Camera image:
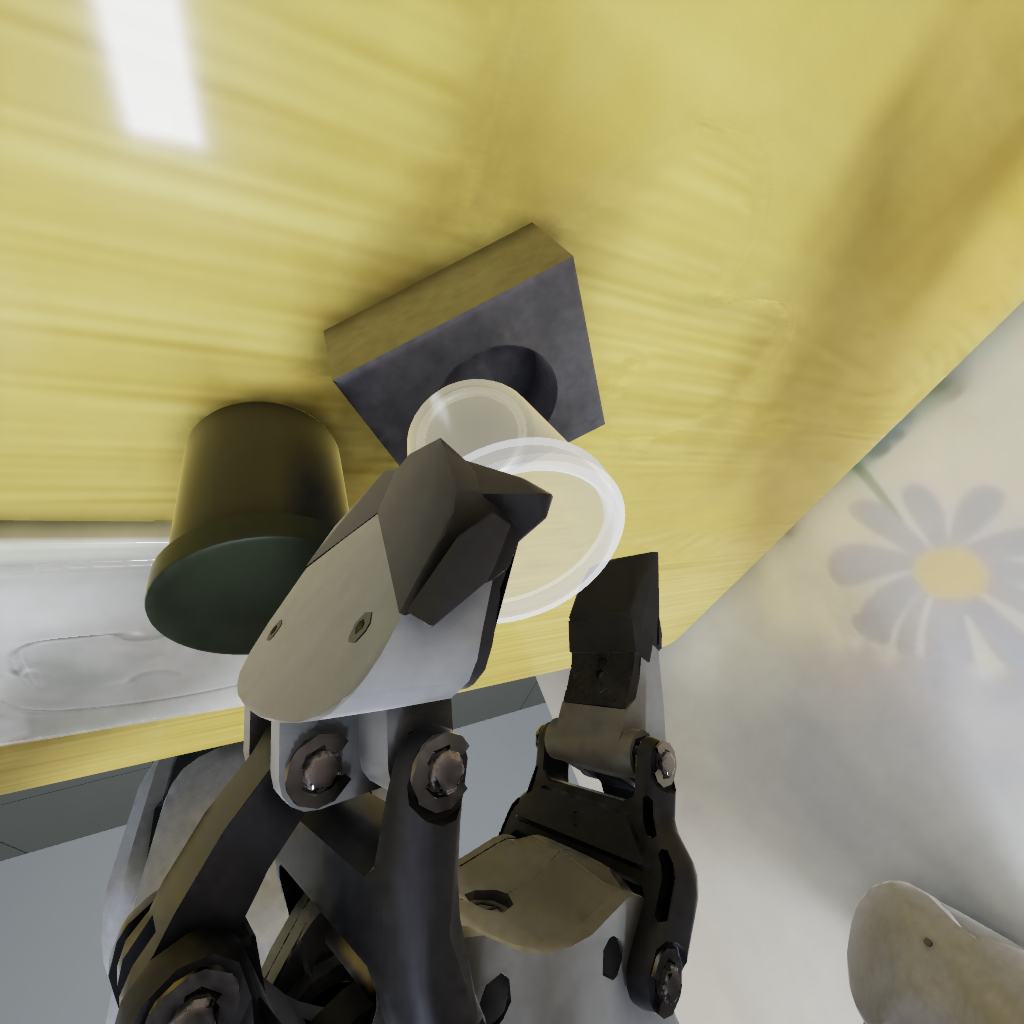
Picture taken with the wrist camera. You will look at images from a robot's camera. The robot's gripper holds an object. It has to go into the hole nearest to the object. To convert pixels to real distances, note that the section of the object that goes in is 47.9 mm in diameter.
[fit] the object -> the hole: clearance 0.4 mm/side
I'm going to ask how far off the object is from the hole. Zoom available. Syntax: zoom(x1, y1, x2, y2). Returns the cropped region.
zoom(240, 230, 600, 590)
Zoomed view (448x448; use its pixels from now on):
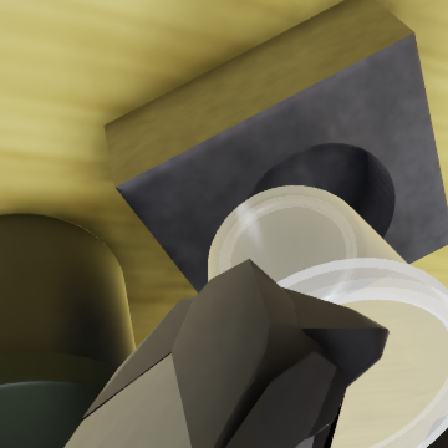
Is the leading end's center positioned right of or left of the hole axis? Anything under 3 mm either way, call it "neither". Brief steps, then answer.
Leading end at (288, 258), hole at (320, 220)
Gap along the axis ≈ 14.9 mm
Pushed straight in, it lands at (273, 228)
Its miss has a component of 44.8 px left
Scale that way ≈ 3.37 px/mm
Offset = 44.8 / 3.37 = 13.3 mm
=> Left
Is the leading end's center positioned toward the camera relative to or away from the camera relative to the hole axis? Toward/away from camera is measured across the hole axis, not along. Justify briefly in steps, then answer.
Leading end at (288, 258), hole at (320, 220)
Gap along the axis ≈ 14.9 mm
Pushed straight in, it lands at (273, 228)
Its miss has a component of 15.7 px toward the camera
Scale that way ≈ 2.71 px/mm
Offset = 15.7 / 2.71 = 5.8 mm
=> Toward
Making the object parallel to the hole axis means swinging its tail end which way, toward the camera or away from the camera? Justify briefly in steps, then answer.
Leading end at (288, 258)
50 mm back along its center line: (340, 377)
If it were straight, that would be at (353, 394)
The difference has a component of 19.5 px toward the camera
At about 2.65 px/mm, that's 19.5 / 2.65 = 7.4 mm
Its tail end leans asin(7.4 / 50) = 9° that way, so its leading end points away from the camera
=> Away
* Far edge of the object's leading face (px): (319, 312)
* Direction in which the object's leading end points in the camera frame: [-0.29, -0.62, 0.73]
